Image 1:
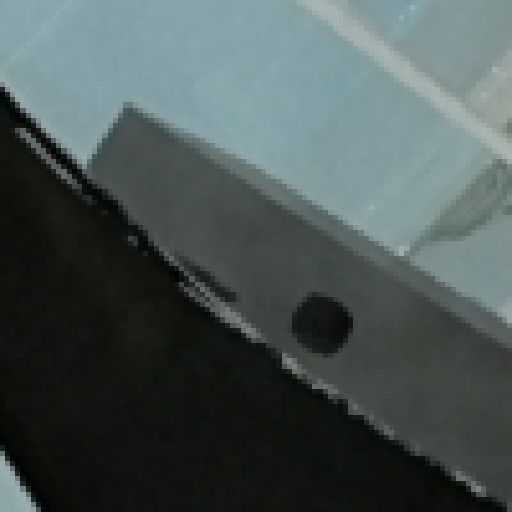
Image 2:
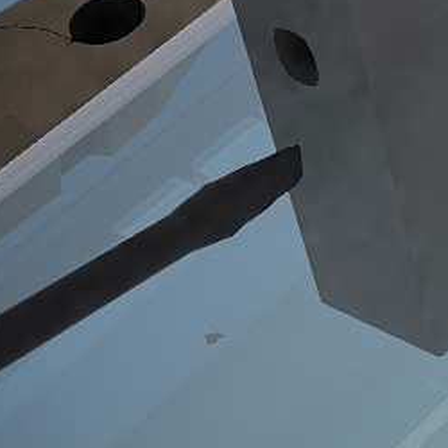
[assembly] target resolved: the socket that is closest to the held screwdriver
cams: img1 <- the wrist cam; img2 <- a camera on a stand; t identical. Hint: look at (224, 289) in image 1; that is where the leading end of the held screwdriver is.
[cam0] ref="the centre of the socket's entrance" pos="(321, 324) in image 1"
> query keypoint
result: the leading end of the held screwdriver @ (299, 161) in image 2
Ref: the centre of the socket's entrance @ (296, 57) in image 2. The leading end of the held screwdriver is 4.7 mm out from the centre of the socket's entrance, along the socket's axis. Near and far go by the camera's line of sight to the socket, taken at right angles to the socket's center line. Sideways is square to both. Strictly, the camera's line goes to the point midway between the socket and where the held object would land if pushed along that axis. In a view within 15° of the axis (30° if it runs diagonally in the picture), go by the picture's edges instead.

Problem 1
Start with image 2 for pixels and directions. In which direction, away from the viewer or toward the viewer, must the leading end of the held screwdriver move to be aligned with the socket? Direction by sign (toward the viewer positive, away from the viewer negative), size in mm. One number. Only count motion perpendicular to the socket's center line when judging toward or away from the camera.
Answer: 5.0
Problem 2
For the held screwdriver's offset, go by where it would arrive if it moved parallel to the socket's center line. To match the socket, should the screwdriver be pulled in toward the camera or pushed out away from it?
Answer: Pulled in
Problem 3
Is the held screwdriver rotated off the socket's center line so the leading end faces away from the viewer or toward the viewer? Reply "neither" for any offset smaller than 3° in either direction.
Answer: away
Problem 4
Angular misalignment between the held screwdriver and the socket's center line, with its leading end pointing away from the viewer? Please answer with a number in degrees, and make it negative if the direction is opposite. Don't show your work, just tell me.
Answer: 6
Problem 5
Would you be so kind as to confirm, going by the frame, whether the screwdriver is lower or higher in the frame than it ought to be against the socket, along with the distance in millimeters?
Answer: Lower, 7.9 mm
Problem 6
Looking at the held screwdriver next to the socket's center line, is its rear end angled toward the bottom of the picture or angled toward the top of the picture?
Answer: up
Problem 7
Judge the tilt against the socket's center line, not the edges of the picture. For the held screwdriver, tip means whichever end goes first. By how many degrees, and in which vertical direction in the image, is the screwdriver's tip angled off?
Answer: 9° down
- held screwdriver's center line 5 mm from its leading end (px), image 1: (205, 282)
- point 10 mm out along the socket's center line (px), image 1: (271, 308)
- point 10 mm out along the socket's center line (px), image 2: (228, 116)
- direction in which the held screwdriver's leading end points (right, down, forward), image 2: [0.65, -0.43, 0.62]
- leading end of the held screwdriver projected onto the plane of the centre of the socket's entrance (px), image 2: (330, 133)
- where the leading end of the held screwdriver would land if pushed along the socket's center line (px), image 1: (247, 297)
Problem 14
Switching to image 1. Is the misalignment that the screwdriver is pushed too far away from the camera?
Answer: Yes
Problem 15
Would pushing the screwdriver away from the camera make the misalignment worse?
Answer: Yes
